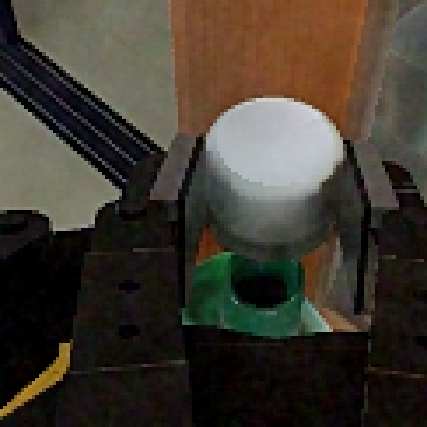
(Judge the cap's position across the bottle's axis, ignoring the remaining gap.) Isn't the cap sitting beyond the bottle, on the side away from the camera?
Yes
